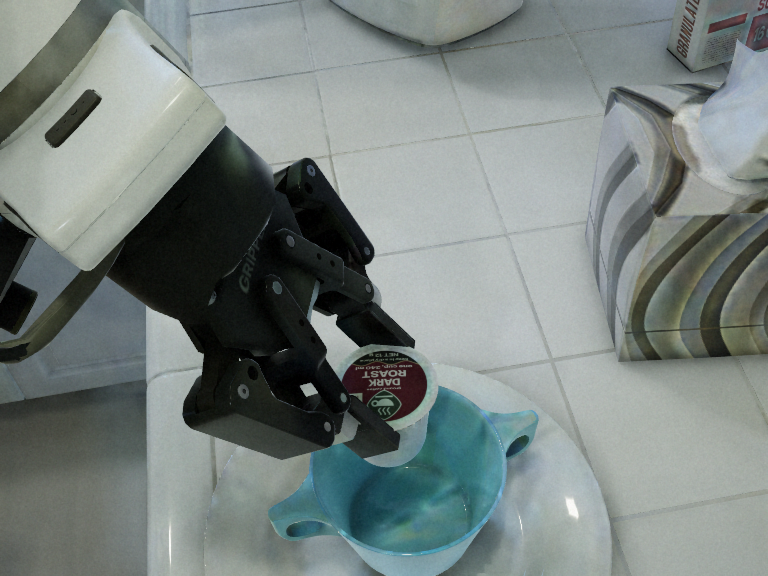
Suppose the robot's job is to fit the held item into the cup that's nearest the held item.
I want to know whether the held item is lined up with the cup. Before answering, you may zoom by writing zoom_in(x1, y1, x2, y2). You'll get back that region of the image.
zoom_in(140, 136, 580, 576)
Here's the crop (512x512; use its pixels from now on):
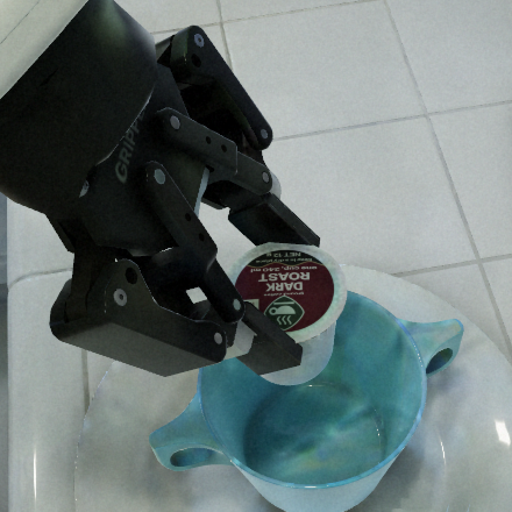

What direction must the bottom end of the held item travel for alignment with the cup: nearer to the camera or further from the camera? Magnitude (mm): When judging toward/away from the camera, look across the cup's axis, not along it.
14 mm nearer

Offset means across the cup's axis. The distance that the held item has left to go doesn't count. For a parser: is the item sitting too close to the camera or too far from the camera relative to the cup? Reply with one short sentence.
It is too far from the camera.

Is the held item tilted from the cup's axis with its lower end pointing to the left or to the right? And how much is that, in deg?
1° right
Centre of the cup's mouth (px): (311,379)
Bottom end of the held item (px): (289,351)
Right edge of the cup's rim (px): (421,371)
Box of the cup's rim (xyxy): [201, 289, 421, 483]
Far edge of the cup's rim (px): (304,288)
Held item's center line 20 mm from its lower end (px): (287,325)
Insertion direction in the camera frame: [0.05, 0.65, 0.76]
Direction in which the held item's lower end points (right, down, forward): [0.06, 0.66, 0.75]
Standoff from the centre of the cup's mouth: 1 mm
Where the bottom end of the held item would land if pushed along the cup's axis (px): (289,352)
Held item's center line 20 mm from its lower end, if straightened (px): (287,326)
